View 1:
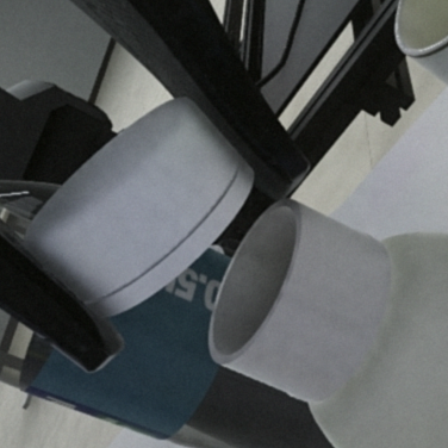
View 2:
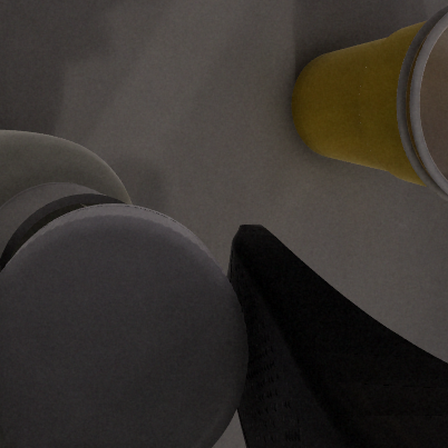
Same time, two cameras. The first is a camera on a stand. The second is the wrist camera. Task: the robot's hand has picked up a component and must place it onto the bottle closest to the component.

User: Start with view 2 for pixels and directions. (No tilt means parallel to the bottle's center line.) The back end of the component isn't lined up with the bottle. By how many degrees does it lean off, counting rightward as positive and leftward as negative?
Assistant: -22°

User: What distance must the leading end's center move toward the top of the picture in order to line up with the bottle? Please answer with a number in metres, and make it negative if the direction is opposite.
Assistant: 0.0027

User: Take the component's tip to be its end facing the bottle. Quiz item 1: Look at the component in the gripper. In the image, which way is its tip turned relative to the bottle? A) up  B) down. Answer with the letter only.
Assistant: B

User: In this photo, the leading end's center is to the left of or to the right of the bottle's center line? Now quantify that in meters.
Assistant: left, 0.0006 m

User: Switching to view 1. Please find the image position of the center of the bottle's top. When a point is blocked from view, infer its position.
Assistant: [252, 279]

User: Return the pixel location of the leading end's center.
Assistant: [169, 237]

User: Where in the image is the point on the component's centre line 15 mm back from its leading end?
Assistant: [113, 176]

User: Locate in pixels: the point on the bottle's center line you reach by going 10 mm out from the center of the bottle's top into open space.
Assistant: [204, 258]

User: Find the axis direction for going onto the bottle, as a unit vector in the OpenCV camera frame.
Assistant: [0.85, 0.40, 0.34]

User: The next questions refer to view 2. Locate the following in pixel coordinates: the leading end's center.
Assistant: [114, 323]

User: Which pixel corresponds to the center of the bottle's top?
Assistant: [84, 283]

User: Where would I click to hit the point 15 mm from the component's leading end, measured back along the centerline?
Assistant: [112, 349]

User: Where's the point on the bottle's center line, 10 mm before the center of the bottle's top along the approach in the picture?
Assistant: [103, 297]

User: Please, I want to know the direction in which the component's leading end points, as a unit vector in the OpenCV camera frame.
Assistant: [0.00, 0.03, 1.00]

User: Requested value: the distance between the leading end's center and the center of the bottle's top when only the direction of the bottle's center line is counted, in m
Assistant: 0.0168 m

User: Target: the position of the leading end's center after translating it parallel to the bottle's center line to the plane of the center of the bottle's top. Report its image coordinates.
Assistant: [81, 298]

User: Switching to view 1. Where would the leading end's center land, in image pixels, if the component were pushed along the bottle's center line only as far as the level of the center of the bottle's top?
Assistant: [249, 274]

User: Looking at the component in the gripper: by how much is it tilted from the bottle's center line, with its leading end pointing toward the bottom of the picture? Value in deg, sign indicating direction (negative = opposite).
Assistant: 22

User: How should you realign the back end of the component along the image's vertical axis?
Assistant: Tilt it down
